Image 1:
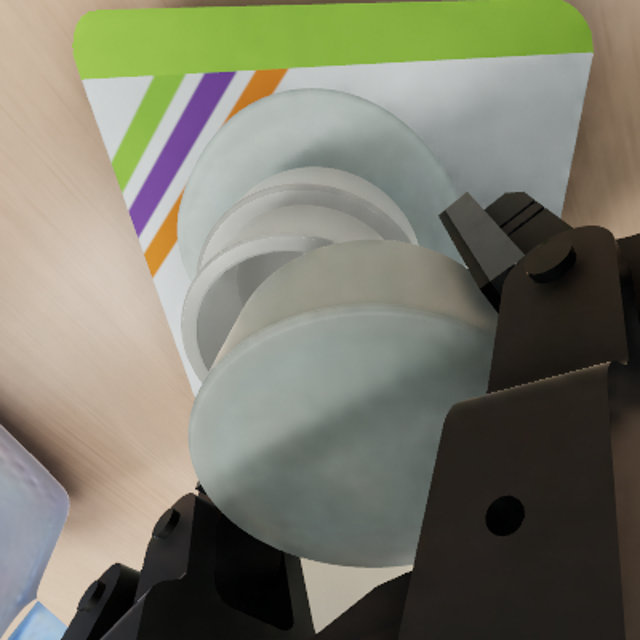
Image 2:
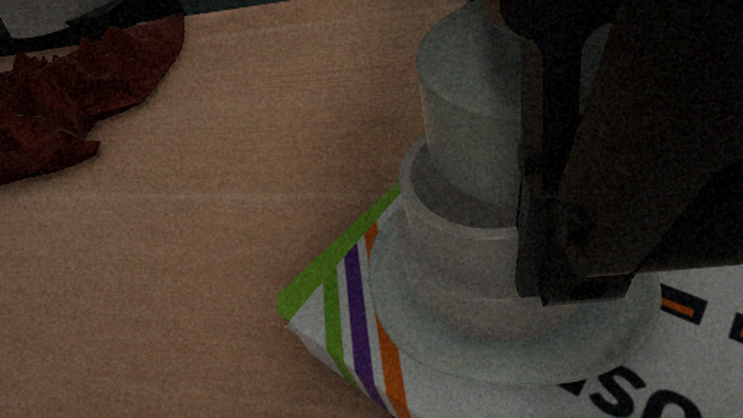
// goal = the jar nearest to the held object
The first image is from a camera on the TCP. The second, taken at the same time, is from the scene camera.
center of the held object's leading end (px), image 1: (373, 378)
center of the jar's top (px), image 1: (300, 351)
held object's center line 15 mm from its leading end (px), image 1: (373, 433)
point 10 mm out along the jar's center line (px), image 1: (290, 382)
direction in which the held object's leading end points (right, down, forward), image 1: [0.00, -0.58, 0.81]
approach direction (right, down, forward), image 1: [0.01, -0.57, 0.82]
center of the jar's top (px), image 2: (491, 164)
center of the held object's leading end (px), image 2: (539, 129)
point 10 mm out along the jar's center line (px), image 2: (490, 130)
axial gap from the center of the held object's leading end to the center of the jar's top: 1.9 mm
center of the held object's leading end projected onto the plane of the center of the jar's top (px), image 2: (539, 135)
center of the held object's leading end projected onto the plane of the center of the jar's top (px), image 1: (373, 372)

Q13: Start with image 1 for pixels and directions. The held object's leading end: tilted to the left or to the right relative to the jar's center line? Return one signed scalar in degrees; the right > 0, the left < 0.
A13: -1

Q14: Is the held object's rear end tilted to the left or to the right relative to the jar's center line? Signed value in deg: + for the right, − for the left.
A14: 1

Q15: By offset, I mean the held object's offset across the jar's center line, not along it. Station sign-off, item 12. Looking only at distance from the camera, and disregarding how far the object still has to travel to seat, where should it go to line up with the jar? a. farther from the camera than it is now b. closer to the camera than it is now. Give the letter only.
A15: b

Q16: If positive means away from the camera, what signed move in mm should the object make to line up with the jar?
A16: -2.3 mm

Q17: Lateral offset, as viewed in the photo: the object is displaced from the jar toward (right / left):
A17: Right

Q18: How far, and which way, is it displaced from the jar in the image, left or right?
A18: 14.4 mm right

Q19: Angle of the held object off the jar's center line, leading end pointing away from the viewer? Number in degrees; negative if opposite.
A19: -1

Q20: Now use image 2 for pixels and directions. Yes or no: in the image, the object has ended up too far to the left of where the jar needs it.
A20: No

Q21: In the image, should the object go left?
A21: Yes
